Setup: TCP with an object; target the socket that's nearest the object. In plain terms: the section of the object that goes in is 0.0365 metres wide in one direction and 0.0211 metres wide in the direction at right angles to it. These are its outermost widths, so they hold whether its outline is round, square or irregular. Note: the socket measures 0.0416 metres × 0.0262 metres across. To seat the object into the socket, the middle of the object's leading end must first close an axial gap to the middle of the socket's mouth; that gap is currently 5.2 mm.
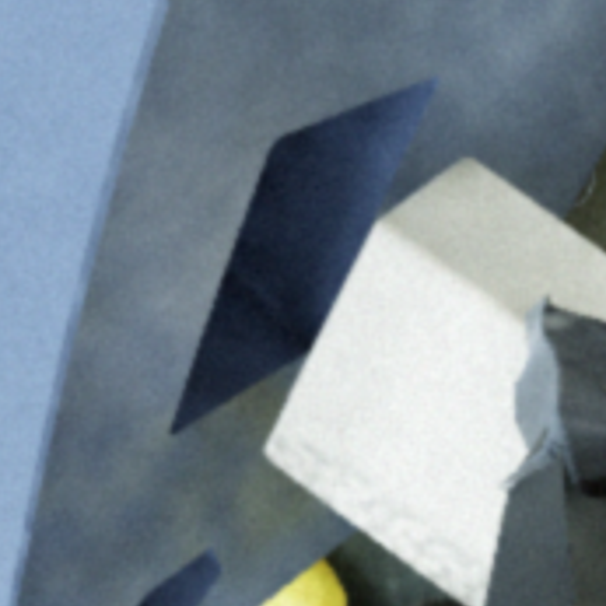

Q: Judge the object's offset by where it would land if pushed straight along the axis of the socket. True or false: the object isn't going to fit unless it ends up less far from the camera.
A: True
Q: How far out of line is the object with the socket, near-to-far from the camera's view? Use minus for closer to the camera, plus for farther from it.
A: +10 mm
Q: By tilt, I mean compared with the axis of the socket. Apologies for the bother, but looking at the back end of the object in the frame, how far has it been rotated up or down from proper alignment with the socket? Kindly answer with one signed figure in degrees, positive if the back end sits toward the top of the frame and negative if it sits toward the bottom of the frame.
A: +4°
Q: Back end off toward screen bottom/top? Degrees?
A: Toward screen top, 4°
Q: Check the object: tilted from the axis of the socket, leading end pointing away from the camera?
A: No
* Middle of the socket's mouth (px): (298, 259)
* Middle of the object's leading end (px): (359, 305)
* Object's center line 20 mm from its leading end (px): (503, 410)
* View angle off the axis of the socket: 68°
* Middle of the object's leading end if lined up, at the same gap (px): (332, 289)
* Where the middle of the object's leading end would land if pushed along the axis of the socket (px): (326, 277)
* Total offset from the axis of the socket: 10 mm
